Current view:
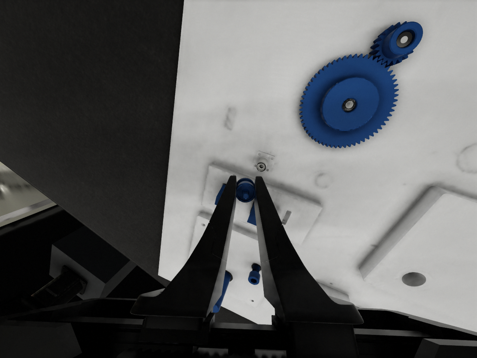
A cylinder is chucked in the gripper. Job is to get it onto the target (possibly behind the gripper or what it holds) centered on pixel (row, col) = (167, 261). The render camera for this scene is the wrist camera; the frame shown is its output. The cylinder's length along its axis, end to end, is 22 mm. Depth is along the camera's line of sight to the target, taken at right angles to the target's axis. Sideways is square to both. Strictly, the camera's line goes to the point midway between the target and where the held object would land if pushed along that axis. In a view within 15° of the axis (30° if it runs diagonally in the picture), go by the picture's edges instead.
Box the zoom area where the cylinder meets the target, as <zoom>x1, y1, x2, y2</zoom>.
<zoom>180, 130, 280, 230</zoom>
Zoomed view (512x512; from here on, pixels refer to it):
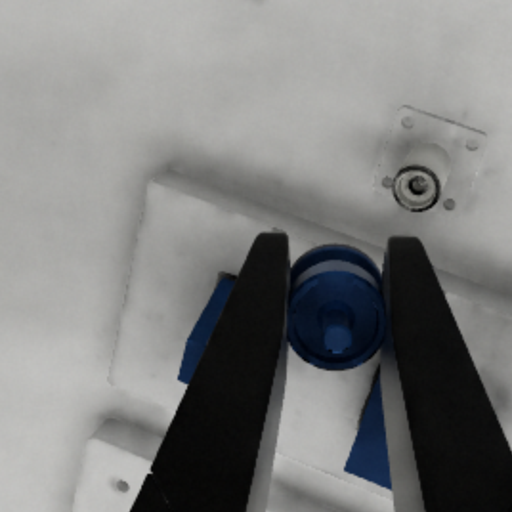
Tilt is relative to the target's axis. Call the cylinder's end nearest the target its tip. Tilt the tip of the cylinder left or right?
Right
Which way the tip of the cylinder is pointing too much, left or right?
It points too much to the left.
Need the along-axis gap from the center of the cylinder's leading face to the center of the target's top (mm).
32.6 mm
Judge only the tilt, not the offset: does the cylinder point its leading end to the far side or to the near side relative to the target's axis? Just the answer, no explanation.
Far side
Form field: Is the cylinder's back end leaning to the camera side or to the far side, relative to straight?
The back end leans 15° to the camera side.
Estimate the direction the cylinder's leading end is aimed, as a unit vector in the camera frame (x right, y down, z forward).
[0.03, -0.21, 0.98]
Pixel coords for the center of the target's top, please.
[415, 189]
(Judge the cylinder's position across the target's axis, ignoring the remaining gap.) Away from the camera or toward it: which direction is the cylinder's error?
Away from the camera.
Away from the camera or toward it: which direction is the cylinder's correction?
Toward the camera.
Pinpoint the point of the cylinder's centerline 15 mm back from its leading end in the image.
[335, 322]
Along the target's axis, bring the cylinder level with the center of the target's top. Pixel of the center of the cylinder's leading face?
[378, 215]
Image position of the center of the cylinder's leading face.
[334, 292]
